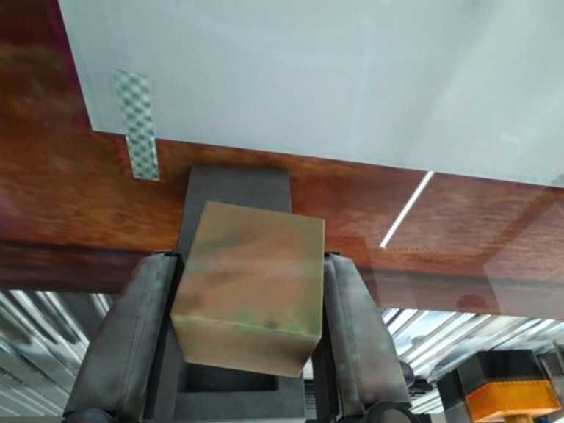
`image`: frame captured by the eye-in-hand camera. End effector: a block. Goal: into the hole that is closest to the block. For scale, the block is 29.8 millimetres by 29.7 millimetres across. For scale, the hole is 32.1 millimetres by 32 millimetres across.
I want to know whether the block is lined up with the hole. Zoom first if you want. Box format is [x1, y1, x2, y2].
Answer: [100, 190, 330, 420]
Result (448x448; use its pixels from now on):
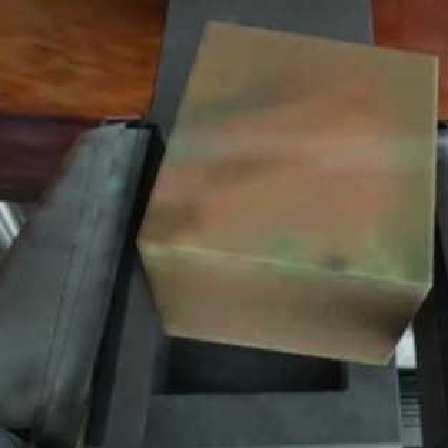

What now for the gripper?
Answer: Turn the block 8° counterclockwise, as seen from its tail end. Move the block 6.0 mm left and 2.6 mm away from the camera. Then guide it straight in.

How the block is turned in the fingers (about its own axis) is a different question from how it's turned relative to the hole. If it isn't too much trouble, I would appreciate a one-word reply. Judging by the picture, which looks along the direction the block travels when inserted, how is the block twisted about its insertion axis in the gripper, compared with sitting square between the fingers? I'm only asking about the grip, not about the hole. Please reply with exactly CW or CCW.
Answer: CW

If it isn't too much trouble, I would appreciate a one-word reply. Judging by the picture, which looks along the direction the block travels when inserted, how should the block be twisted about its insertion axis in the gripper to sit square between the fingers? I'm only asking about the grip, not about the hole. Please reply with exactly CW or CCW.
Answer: CCW
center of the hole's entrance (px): [256, 293]
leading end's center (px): [293, 244]
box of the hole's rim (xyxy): [150, 209, 348, 395]
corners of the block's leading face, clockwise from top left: [216, 141], [399, 169], [386, 367], [163, 335]
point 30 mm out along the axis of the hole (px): [252, 219]
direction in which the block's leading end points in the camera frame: [-0.12, 0.63, 0.77]
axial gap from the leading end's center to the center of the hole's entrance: 27.0 mm
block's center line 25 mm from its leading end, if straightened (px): [298, 156]
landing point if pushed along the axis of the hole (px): [290, 307]
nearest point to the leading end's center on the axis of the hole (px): [252, 228]
